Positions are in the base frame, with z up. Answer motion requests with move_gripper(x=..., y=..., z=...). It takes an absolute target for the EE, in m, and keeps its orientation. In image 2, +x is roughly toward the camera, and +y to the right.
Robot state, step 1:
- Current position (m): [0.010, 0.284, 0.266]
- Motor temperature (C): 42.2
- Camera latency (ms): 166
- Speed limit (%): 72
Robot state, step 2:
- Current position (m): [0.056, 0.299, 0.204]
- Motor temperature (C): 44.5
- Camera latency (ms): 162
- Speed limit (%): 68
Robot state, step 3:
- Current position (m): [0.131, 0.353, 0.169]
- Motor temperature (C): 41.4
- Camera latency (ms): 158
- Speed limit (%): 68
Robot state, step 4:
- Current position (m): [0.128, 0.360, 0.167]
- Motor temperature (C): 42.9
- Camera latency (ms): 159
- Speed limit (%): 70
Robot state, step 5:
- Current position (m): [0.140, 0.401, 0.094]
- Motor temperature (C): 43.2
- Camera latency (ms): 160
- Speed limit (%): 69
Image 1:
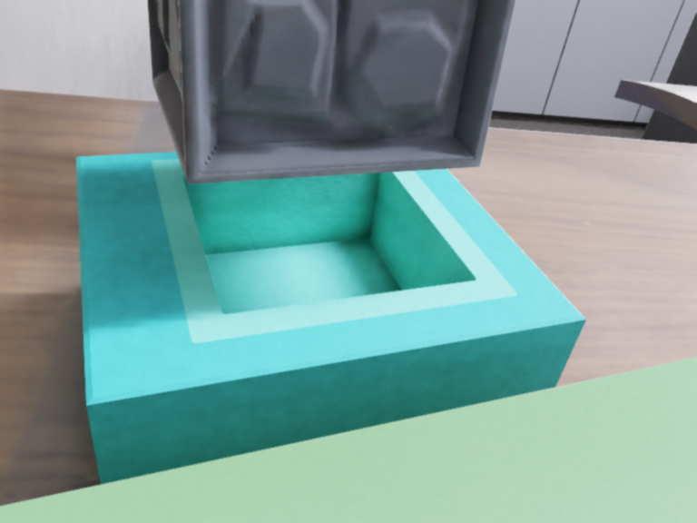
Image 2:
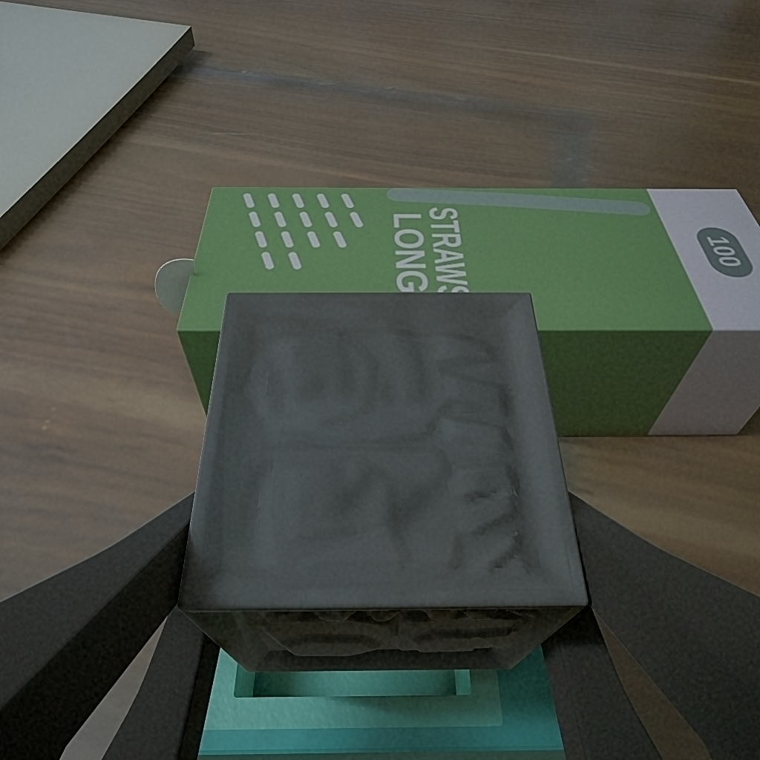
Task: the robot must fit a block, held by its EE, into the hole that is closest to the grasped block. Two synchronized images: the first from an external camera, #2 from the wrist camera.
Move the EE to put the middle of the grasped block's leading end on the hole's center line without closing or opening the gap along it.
move_gripper(x=0.140, y=0.395, z=0.094)

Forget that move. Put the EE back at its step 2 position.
move_gripper(x=0.056, y=0.299, z=0.204)
